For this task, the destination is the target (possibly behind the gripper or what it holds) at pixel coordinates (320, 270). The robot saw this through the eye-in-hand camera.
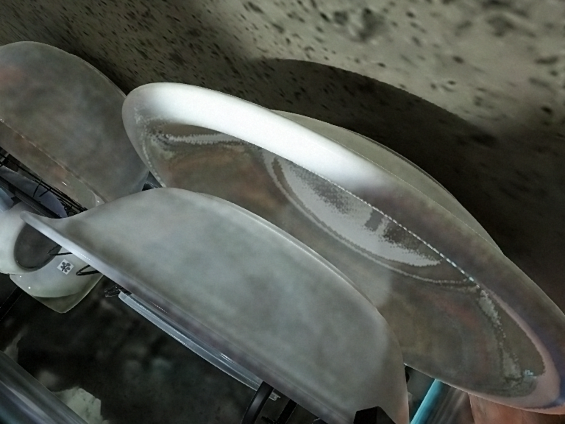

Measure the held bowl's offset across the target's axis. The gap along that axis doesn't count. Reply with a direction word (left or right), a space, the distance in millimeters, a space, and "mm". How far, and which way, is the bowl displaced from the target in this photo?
left 17 mm
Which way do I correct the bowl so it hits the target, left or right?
right
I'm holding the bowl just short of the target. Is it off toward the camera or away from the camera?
It's off toward the camera.
